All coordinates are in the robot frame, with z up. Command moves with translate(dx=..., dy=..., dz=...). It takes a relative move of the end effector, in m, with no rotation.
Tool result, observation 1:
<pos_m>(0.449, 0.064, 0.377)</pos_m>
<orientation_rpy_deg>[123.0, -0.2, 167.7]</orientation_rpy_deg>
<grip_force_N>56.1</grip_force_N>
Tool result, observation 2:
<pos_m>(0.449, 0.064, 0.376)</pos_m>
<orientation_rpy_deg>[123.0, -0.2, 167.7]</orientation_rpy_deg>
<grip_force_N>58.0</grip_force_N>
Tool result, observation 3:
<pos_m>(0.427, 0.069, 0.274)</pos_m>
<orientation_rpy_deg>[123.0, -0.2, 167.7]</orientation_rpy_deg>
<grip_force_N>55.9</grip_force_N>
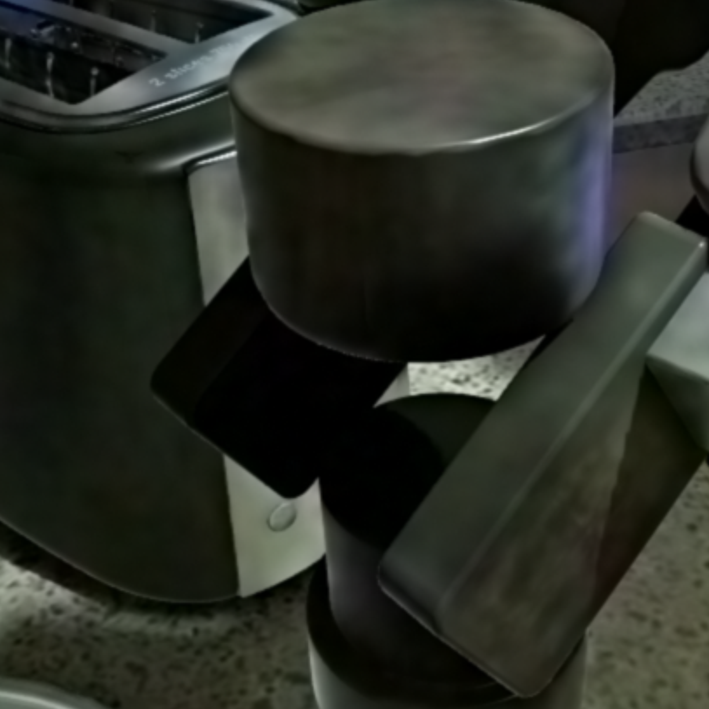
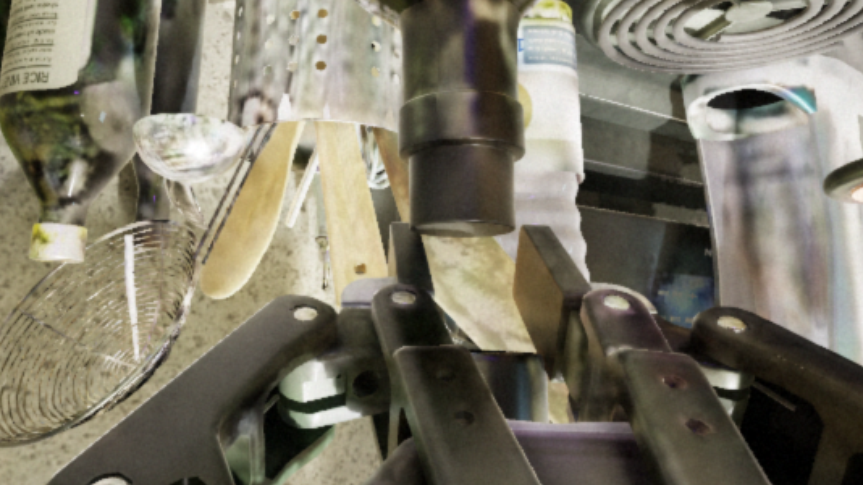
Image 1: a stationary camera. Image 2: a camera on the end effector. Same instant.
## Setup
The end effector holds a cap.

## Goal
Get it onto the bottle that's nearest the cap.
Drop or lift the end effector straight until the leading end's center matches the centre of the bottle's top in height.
translate(dx=0.000, dy=0.000, dz=-0.027)

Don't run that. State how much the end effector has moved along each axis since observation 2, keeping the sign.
(-0.022, 0.005, -0.102)
